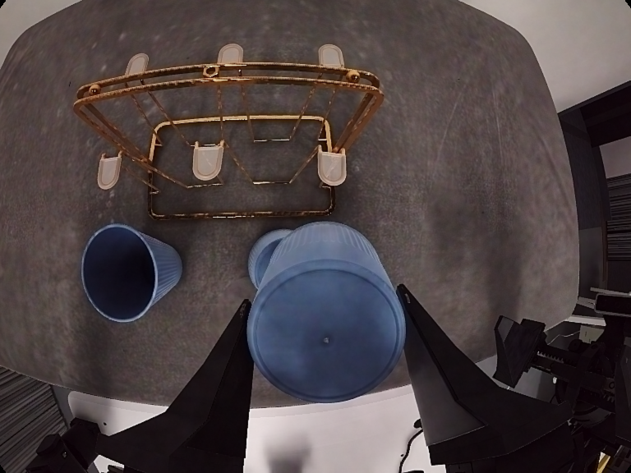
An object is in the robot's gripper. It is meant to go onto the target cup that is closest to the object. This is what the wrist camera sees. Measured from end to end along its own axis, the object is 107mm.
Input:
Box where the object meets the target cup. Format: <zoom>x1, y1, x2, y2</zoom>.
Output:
<zoom>170, 130, 440, 400</zoom>
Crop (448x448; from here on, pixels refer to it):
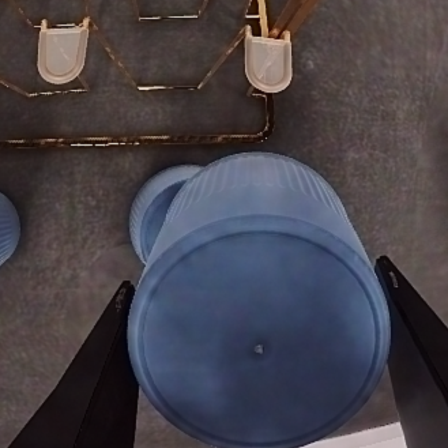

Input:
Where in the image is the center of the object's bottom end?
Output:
[256, 248]

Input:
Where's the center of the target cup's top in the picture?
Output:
[199, 237]

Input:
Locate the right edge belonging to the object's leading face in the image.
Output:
[350, 248]

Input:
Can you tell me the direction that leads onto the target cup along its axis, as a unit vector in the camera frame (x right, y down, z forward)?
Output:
[-0.16, 0.05, 0.99]

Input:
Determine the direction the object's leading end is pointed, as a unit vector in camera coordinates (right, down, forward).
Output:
[0.03, -0.04, 1.00]

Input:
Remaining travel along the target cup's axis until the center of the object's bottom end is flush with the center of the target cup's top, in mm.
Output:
Hard to tell from nearly end-on: roughly 8 to 30 mm. A side view would settle it.

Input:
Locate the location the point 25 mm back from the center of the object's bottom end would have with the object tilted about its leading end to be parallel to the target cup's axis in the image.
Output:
[269, 255]

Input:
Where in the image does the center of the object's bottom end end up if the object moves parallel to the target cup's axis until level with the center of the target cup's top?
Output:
[249, 244]

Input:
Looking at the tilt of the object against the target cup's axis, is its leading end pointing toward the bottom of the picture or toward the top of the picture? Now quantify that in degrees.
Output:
Up, 5 degrees

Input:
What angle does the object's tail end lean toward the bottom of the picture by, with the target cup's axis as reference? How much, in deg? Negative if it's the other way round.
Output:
5

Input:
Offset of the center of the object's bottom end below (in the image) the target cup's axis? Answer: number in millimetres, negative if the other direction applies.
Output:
3.4

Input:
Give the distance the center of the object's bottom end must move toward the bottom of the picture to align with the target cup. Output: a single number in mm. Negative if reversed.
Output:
-3.4

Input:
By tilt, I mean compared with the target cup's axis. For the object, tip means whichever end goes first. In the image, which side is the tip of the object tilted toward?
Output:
Right

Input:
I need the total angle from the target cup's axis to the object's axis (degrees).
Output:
12 degrees
